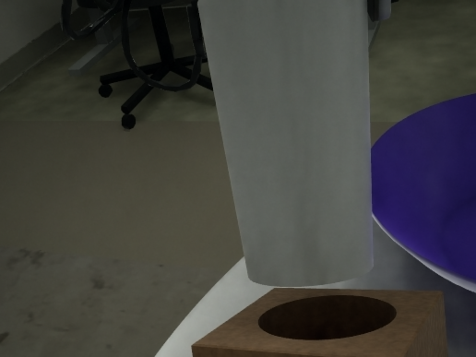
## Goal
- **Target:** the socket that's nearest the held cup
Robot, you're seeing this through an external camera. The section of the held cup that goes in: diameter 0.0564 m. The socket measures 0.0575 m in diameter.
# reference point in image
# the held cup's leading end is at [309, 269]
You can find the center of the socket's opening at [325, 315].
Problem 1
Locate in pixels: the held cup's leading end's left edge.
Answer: [247, 275]
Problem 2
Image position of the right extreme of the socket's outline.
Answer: [396, 309]
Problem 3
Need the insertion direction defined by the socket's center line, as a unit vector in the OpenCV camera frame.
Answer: [0.13, 0.98, 0.14]
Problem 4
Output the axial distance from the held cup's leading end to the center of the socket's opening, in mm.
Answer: 20
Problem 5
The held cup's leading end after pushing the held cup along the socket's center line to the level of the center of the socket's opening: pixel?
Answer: [314, 315]
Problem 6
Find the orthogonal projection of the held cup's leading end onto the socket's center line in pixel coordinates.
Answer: [320, 269]
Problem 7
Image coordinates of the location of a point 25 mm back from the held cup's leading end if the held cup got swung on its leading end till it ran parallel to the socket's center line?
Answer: [303, 211]
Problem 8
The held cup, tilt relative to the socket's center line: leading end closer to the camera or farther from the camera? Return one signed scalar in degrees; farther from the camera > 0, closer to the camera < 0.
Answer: -0.2
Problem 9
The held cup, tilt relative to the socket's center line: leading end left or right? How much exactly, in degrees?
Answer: 0.4° left
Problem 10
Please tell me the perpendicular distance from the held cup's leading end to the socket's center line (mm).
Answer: 5
